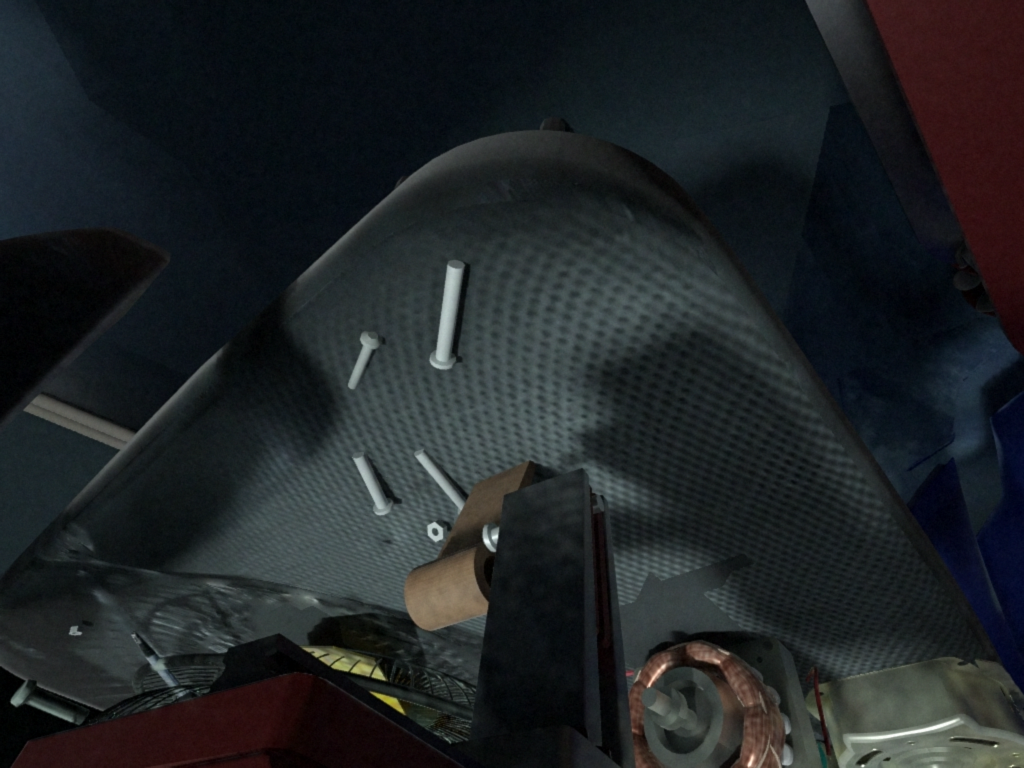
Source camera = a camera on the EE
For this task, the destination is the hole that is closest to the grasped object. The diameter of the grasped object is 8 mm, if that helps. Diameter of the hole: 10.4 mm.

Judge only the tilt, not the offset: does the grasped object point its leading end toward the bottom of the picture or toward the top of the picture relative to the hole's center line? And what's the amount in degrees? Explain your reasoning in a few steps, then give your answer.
Leading end at [487, 538]
30 mm back along its center line: [583, 508]
If it were straight, that would be at [576, 504]
The difference has a component of 5.4 px toward the bottom of the picture
At about 3.94 px/mm, that's 5.4 / 3.94 = 1.4 mm
Its back end leans asin(1.4 / 30) = 3° that way, so its leading end points toward the top of the picture
=> up, 3 deg
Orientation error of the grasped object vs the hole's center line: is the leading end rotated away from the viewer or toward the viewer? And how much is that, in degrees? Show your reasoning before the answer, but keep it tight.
If it were straight, the grasped object would be seen about 55° from end-on
It's seen about 61° from end-on
Its back end leans 61 - 55 = 6° away from the viewer, so its leading end points toward the viewer
=> toward, 6 deg
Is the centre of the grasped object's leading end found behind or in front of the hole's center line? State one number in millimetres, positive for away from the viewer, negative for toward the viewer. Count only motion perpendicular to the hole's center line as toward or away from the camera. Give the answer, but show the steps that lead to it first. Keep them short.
Leading end at [487, 538], hole at [495, 573]
Gap along the axis ≈ 2.8 mm
Pushed straight in, it lands at [479, 541]
Its miss has a component of 5.1 px toward the viewer
Scale that way ≈ 2.07 px/mm
Offset = 5.1 / 2.07 = 2.5 mm
=> -2.5
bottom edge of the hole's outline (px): [501, 592]
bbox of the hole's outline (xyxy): [483, 555, 506, 592]
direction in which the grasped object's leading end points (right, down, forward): [-0.86, 0.36, 0.37]
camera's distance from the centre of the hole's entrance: 17.5 cm
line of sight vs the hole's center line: 55 deg
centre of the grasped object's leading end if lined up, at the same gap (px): [502, 571]
